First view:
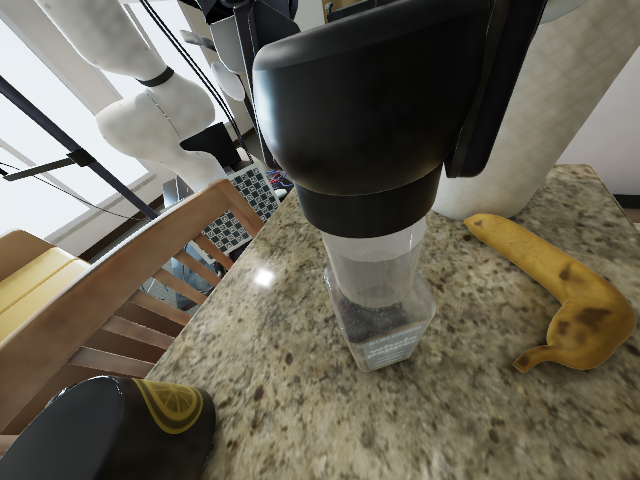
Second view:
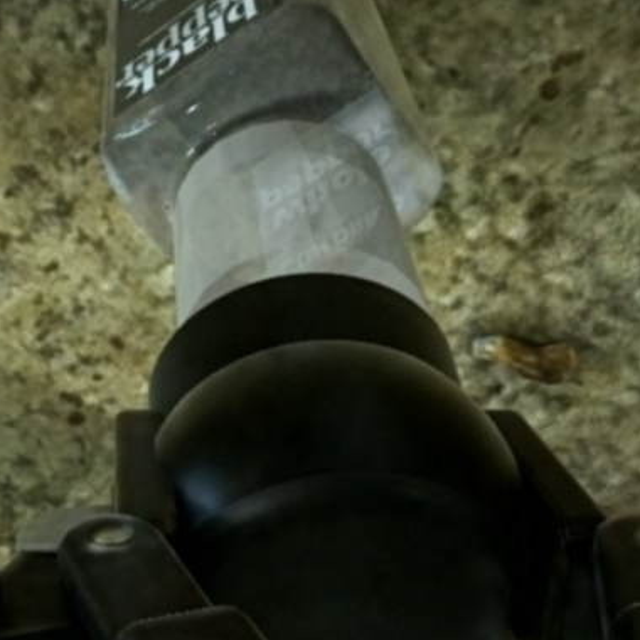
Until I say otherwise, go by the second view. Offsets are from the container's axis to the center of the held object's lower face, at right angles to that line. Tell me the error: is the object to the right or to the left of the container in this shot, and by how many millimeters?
To the left, 2.0 millimeters

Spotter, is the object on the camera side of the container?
Yes

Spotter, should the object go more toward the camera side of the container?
No
